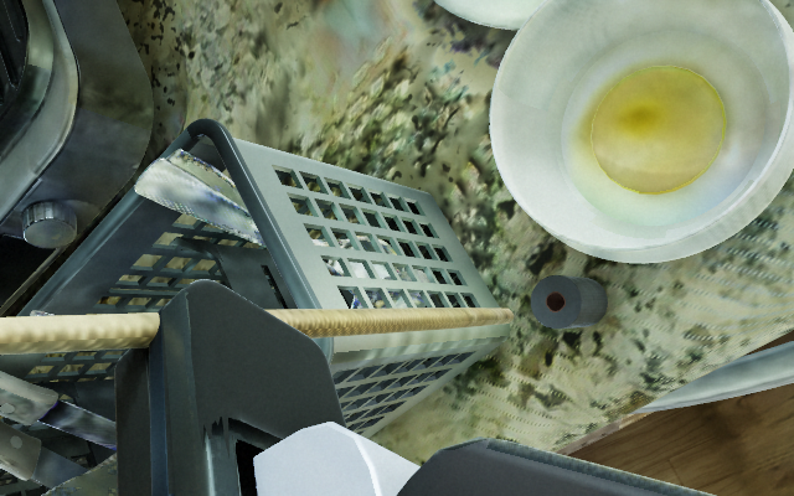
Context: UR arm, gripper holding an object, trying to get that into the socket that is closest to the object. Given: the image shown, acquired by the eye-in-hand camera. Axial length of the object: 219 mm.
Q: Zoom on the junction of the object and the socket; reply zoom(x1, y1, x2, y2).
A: zoom(440, 250, 570, 380)
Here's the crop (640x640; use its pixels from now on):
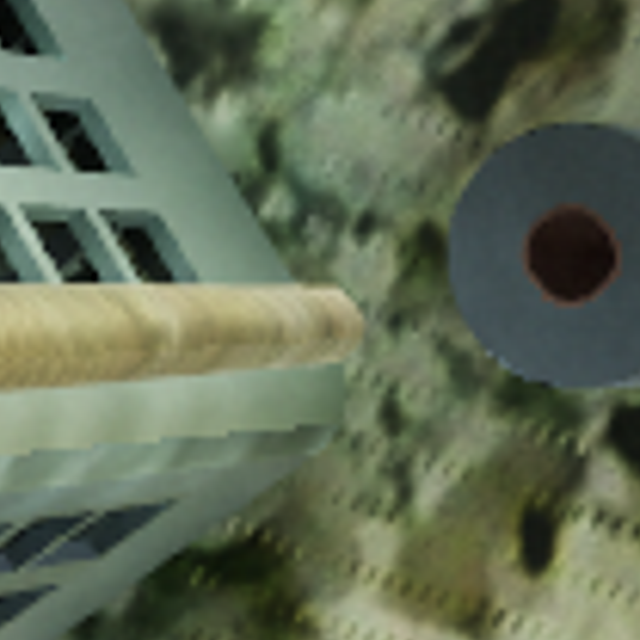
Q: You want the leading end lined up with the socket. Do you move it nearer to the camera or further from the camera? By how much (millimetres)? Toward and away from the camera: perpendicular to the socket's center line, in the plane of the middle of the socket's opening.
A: Nearer, 7 mm
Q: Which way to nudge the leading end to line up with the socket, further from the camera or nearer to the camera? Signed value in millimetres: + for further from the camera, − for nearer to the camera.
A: -7
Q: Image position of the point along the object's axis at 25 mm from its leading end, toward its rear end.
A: [253, 328]
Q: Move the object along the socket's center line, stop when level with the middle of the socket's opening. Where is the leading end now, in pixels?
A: [485, 319]
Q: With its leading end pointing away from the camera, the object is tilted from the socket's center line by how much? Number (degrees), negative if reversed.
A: 13
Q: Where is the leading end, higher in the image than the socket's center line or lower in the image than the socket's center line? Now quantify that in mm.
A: Lower, 5 mm
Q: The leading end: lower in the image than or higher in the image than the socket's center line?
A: Lower
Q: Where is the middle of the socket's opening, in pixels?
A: [570, 255]
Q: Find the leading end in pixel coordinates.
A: [329, 325]
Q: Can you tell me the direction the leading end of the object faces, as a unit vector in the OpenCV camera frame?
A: [0.34, 0.08, 0.94]
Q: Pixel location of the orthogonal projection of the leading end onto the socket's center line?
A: [421, 254]
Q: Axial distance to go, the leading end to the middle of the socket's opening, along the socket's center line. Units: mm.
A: 30 mm
